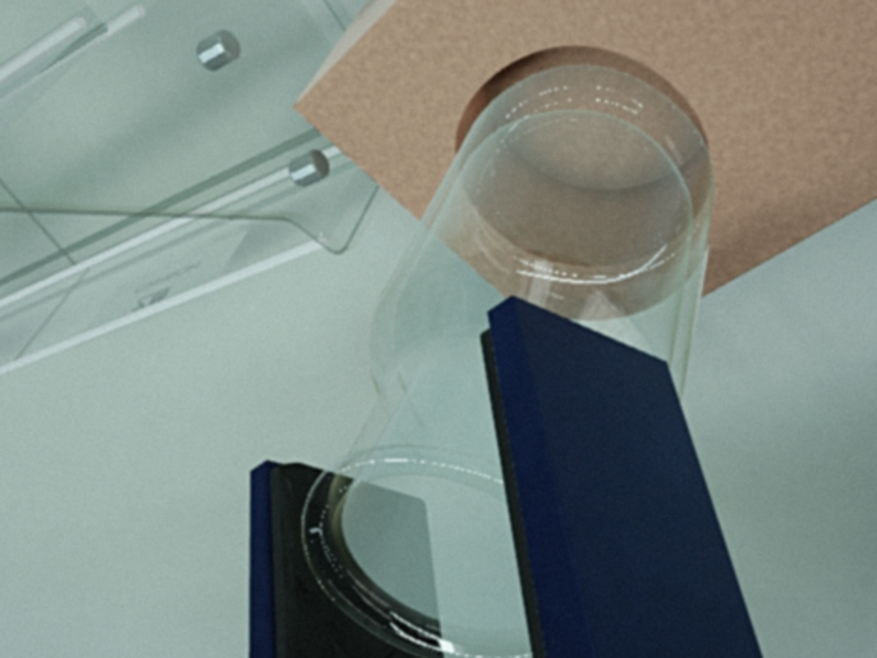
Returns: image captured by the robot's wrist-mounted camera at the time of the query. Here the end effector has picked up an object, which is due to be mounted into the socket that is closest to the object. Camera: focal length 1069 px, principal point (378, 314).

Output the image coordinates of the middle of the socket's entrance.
(578, 164)

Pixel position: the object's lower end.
(585, 180)

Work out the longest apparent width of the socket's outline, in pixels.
258

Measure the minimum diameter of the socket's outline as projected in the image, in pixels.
217

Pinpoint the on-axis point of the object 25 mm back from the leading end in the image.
(556, 258)

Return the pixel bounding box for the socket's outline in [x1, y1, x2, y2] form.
[455, 45, 710, 266]

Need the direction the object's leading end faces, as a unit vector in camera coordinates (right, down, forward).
[0.32, -0.59, 0.74]

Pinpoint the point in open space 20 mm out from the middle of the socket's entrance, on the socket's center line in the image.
(559, 230)

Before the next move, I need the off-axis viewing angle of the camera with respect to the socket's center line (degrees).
34

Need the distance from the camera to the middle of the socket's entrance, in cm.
19.5 cm

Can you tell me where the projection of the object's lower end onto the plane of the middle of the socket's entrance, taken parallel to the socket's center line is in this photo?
(589, 166)

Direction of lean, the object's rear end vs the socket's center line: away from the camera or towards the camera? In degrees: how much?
3 degrees towards

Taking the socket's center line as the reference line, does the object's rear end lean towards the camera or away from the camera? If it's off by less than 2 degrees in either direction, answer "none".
towards

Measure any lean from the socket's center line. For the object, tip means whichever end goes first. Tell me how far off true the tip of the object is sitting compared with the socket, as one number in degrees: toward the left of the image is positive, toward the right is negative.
-2°

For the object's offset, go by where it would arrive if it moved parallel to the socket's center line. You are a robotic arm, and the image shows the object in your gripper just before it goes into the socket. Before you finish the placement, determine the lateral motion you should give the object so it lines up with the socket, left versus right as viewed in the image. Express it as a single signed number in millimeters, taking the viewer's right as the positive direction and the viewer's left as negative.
-1.9 mm

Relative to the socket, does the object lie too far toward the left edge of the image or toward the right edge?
It lies too far toward the right edge.
